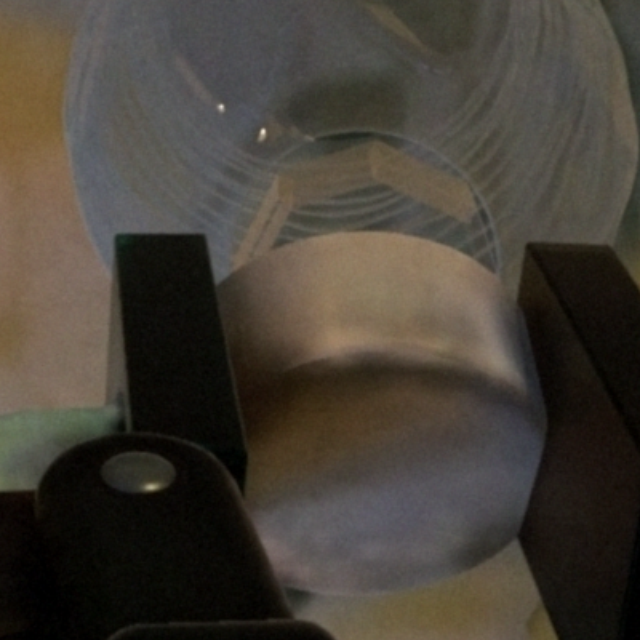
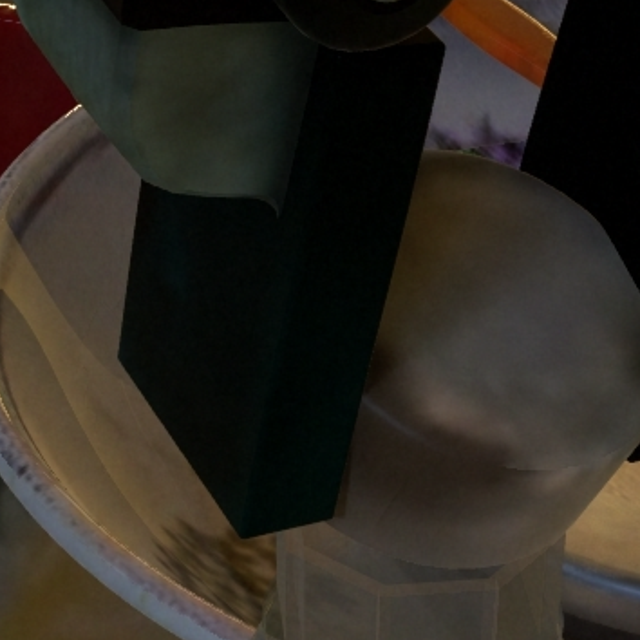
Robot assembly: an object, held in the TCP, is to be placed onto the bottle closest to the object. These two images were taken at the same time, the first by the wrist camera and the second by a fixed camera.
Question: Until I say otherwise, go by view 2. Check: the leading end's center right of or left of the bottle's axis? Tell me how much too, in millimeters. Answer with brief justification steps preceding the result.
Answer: Leading end at [416, 411], bottle at [417, 507]
Gap along the axis ≈ 10.7 mm
Pushed straight on, it lands at [412, 527]
Its miss has a component of 4.9 px left
Scale that way ≈ 12.96 px/mm
Offset = 4.9 / 12.96 = 0.4 mm
So: 0.4 mm left
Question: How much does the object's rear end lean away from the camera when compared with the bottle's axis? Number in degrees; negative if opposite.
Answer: -19
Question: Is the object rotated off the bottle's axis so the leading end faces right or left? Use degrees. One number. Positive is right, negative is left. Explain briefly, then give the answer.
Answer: Leading end at [416, 411]
10 mm back along its center line: [465, 331]
If it were straight, that would be at [421, 293]
The difference has a component of 46.0 px right
At about 14.22 px/mm, that's 46.0 / 14.22 = 3.2 mm
Its rear end leans asin(3.2 / 10) = 19° that way, so its leading end points left
So: -19
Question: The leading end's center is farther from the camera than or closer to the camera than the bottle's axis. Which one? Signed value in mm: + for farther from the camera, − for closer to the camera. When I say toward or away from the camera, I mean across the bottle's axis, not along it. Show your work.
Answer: View 2: leading end at [416, 411], bottle at [417, 507]
View 1: leading end at [349, 356], bottle at [368, 296]
Let g be the gap along the axis, d the offset away from view 2's camera, and s the offset to the right in view 2
s ≈ -0.4 mm
In view 2 it looks 7.1 mm out along the axis: 0.81 g + 0.59 d = 7.1
In view 1 it looks 4.5 mm out along the axis: 0.28 g - 0.69 d + 0.67 s = 4.5
Solving: g = 10.7 mm, d = -2.6 mm
So: -2.6
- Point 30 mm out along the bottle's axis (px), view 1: [384, 411]
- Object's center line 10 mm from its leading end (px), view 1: [362, 445]
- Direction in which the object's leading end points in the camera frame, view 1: [0.05, -0.68, 0.74]
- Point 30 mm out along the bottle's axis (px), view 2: [431, 157]
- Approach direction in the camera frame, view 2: [-0.03, 0.81, 0.58]
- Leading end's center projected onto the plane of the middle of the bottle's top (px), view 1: [345, 318]
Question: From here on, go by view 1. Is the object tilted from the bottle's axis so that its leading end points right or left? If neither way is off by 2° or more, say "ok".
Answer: ok
